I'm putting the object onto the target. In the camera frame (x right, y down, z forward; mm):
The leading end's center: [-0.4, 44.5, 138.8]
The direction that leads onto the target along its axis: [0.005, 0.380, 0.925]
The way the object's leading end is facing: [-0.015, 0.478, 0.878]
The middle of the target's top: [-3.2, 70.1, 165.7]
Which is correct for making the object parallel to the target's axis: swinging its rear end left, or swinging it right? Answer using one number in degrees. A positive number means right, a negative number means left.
-1

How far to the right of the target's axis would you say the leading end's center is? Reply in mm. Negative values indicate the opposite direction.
+3.0

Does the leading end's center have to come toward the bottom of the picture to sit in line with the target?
Yes

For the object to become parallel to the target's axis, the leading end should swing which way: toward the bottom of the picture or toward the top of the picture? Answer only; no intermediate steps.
Up
